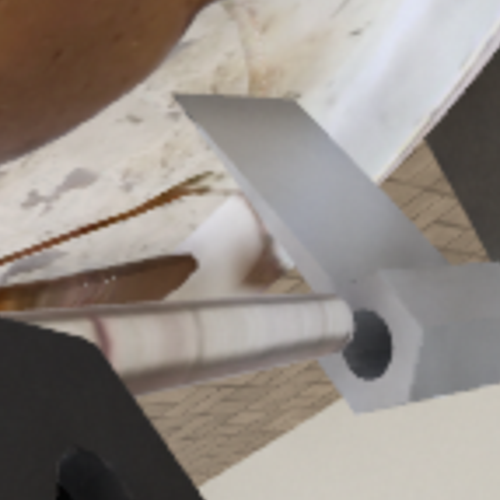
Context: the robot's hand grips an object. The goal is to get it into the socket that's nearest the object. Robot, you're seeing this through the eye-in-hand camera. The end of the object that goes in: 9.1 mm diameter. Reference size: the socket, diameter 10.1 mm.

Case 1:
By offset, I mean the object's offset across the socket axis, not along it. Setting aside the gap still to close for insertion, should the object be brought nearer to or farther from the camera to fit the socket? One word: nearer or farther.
nearer

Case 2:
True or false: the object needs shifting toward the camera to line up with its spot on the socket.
True

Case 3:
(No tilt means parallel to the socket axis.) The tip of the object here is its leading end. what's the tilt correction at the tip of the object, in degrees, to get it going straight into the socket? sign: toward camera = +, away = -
+14°

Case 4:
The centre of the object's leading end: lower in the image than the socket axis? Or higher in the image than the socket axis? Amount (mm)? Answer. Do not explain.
higher, 4 mm

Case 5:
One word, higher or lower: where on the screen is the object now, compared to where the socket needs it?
higher

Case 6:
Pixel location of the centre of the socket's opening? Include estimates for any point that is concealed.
[366, 344]

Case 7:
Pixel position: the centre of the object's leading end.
[329, 323]

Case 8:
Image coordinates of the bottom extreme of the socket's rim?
[370, 380]

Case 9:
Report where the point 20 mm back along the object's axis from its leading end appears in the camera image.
[243, 335]

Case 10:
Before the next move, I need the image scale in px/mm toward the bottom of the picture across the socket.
7.2

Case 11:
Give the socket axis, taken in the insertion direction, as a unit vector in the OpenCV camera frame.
[0.84, -0.14, 0.52]

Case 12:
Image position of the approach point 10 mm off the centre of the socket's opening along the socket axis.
[314, 352]

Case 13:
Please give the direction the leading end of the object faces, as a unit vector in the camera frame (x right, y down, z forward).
[0.69, -0.13, 0.71]

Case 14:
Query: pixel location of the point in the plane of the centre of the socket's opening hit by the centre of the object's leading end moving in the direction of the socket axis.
[352, 320]
